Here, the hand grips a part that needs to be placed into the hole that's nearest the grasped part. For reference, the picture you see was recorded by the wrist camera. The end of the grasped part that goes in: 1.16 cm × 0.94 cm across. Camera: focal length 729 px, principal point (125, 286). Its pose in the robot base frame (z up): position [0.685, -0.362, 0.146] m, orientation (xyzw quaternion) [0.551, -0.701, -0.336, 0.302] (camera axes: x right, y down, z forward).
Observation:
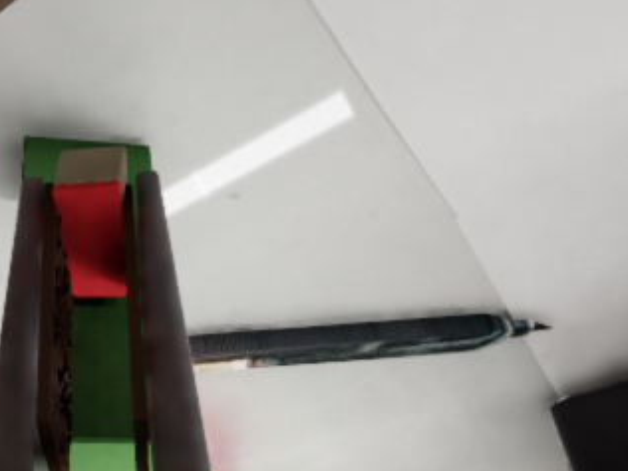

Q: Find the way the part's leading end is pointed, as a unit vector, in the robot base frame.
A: [-0.99, 0.16, -0.02]
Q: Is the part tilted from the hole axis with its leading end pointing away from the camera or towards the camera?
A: away
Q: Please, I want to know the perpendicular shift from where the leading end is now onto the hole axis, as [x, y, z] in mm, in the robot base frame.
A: [1.2, 3.1, -7.7]
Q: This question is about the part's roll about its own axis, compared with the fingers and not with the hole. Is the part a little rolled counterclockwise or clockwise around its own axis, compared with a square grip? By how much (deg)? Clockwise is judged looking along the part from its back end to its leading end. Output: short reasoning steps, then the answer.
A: Across its leading end, its midline runs from (75, 278) to (128, 281)
Square in the fingers, that would run from (75, 281) to (128, 278)
So it's rolled about 8° clockwise
=> 8 deg clockwise
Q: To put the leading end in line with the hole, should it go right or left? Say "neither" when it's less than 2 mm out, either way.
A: left
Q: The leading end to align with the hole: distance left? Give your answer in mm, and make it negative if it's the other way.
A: 4.6
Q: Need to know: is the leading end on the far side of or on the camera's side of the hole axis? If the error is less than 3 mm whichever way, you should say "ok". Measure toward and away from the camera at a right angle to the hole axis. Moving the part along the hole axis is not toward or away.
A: camera's side
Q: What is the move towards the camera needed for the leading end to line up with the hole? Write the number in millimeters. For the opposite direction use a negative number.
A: -7.0
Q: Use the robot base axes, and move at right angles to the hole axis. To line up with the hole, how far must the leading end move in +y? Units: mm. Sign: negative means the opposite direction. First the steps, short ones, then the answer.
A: Move right ≈ -4.6 mm, along [-0.35, -0.92, 0.17]
Move away from the camera ≈ 7.0 mm, along [-0.06, -0.16, -0.98]
y: -4.6 × -0.92 + 7.0 × -0.16 = 3.1 mm
=> 3.1
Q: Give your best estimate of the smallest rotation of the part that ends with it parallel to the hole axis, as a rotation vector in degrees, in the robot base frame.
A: [1, 1, -12]
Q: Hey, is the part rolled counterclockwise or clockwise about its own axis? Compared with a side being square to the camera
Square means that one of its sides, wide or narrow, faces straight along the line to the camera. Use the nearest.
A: clockwise
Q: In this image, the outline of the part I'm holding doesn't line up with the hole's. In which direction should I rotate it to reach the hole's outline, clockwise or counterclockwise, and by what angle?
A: Counterclockwise, 9°.
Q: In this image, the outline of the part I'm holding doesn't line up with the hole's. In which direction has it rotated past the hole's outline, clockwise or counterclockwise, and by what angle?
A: Clockwise, 9°.
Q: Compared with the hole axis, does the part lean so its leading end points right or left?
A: right
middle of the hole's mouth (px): (80, 280)
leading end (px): (101, 279)
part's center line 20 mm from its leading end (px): (93, 217)
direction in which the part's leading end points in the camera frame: [0.05, 0.57, 0.82]
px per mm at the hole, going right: 4.4
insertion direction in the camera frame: [-0.15, 0.59, 0.79]
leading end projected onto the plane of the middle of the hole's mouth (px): (95, 309)
